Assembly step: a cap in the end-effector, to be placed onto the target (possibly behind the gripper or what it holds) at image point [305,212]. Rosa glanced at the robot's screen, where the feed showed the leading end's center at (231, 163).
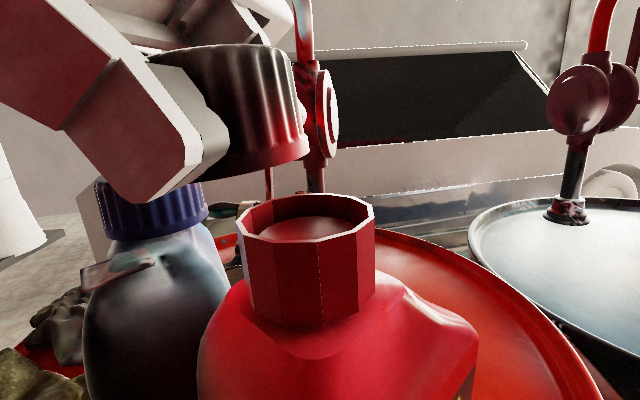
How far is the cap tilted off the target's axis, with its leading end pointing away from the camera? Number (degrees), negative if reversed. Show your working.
If it were straight, the cap would be seen about 80° from end-on
It's seen about 83° from end-on
Its upper end leans 83 - 80 = 3° away from the camera, so its leading end points towards the camera
Answer: -3

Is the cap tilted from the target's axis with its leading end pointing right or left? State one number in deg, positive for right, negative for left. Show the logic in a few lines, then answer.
Leading end at (231, 163)
20 mm back along its center line: (213, 88)
If it were straight, that would be at (219, 87)
The difference has a component of 6.5 px left
At about 3.94 px/mm, that's 6.5 / 3.94 = 1.6 mm
Its upper end leans asin(1.6 / 20) = 5° that way, so its leading end points right
Answer: 5

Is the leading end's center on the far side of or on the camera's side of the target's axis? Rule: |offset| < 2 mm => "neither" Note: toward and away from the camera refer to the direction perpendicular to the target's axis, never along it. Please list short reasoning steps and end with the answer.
Leading end at (231, 163), target at (305, 212)
Gap along the axis ≈ 14.7 mm
Pushed straight on, it lands at (239, 212)
Its miss has a component of 9.1 px away from the camera
Scale that way ≈ 1.15 px/mm
Offset = 9.1 / 1.15 = 7.9 mm
Answer: Far side
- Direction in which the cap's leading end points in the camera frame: [0.15, 0.95, 0.29]
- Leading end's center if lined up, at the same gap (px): (301, 161)
